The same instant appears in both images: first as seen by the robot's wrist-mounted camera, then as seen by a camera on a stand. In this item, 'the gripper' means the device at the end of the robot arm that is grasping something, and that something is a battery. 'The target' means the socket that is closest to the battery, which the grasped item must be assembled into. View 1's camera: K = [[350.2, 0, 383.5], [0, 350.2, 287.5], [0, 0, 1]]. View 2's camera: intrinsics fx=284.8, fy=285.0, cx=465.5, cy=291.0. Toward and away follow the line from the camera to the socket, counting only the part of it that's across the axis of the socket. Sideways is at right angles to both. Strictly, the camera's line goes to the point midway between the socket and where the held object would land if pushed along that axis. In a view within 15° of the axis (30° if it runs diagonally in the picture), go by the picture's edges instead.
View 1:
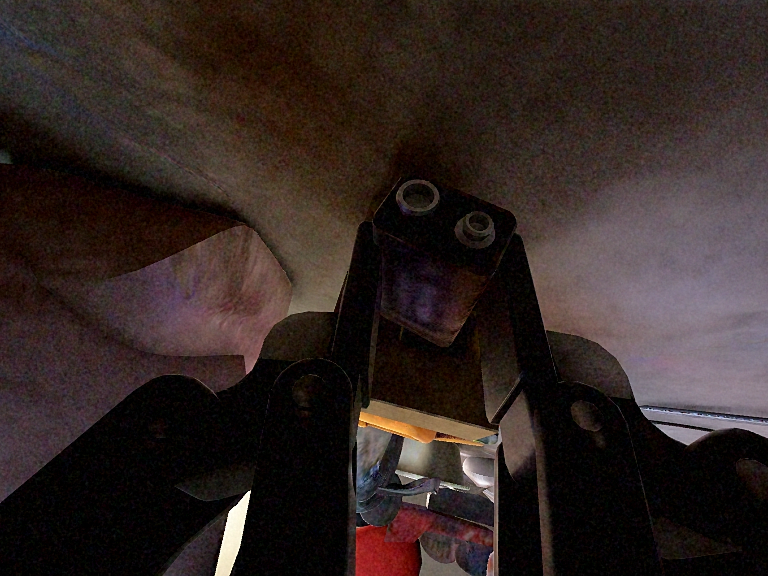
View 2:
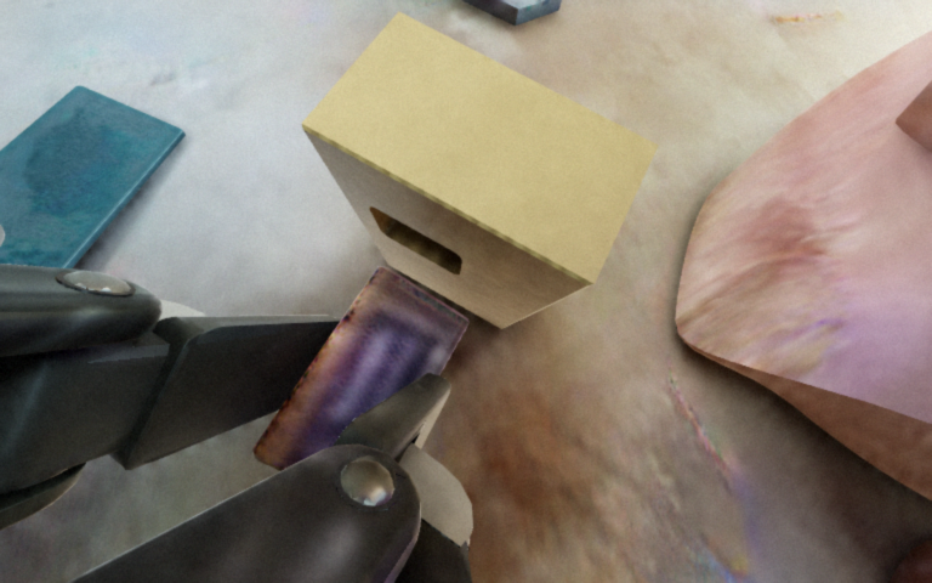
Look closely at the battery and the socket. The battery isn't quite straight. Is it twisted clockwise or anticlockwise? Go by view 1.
clockwise

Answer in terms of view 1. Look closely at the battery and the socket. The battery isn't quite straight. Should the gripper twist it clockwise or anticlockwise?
anticlockwise

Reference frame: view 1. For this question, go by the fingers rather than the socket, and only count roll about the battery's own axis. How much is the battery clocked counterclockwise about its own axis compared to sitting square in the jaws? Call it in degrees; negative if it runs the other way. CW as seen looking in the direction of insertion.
-23.7

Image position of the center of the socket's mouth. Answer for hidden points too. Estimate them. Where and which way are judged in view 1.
(442, 328)

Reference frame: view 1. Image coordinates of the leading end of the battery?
(421, 308)

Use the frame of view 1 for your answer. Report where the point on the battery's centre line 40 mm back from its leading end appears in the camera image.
(441, 232)

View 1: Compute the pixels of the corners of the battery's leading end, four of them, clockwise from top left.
(397, 270), (470, 306), (447, 351), (371, 311)

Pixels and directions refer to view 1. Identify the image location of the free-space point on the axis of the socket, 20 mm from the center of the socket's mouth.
(453, 303)

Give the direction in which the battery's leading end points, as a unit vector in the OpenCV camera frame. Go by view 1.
[-0.01, 0.45, 0.89]

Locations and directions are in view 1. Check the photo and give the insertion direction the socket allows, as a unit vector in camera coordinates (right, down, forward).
[-0.01, 0.46, 0.89]

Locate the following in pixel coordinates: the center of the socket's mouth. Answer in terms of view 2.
(417, 243)

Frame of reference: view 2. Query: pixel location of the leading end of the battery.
(422, 295)

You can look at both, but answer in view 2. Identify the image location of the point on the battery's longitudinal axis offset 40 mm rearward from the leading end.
(330, 442)

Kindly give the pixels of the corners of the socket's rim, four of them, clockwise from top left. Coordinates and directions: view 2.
(366, 202), (462, 256), (459, 277), (382, 233)

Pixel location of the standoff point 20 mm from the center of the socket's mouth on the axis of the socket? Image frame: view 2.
(376, 306)

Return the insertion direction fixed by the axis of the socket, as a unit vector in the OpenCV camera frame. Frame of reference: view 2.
[0.49, -0.84, 0.22]

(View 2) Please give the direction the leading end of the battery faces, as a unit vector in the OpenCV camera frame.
[0.49, -0.84, 0.24]

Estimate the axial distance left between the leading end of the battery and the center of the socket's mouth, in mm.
11.6 mm

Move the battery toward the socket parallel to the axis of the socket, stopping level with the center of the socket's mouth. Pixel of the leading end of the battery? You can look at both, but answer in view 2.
(445, 259)

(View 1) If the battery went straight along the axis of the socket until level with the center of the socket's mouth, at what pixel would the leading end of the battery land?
(417, 322)
